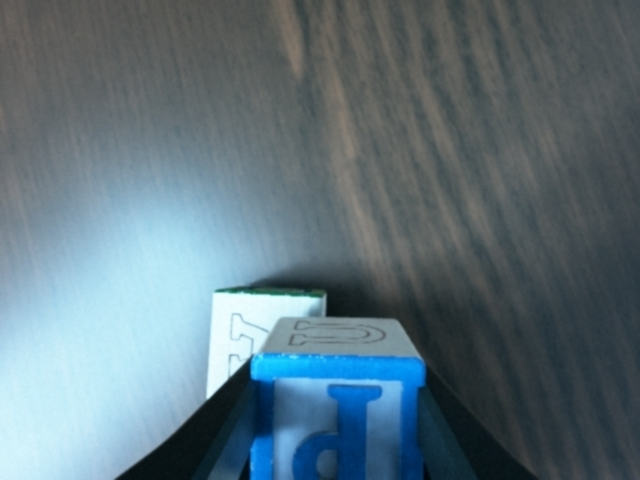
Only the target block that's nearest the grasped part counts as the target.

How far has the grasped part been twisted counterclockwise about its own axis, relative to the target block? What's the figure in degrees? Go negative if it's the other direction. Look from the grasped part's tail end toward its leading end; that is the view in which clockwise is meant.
1
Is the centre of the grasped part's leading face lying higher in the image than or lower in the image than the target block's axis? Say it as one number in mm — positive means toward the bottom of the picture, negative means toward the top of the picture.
5.4
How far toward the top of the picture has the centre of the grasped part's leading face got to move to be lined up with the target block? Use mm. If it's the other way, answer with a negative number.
5.4
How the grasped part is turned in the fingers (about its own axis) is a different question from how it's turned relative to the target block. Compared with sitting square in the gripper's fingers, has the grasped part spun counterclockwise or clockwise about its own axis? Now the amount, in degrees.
1° counterclockwise
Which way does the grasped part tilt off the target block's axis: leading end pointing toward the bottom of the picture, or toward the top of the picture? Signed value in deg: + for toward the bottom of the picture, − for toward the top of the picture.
-7
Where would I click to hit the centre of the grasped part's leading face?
(336, 377)
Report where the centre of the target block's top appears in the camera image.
(263, 349)
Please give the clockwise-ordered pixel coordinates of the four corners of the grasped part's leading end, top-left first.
(275, 315), (400, 317), (397, 440), (274, 436)
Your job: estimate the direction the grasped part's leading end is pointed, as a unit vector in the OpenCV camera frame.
[0.04, -0.04, 1.00]
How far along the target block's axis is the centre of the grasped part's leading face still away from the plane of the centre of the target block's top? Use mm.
Hard to tell from nearly end-on: about 3 to 16 mm. A side view would help.
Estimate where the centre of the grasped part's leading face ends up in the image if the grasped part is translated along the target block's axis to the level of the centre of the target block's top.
(336, 370)
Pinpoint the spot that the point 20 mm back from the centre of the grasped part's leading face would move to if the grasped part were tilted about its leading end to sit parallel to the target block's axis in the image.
(336, 403)
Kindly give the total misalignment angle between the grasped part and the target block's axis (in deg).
7
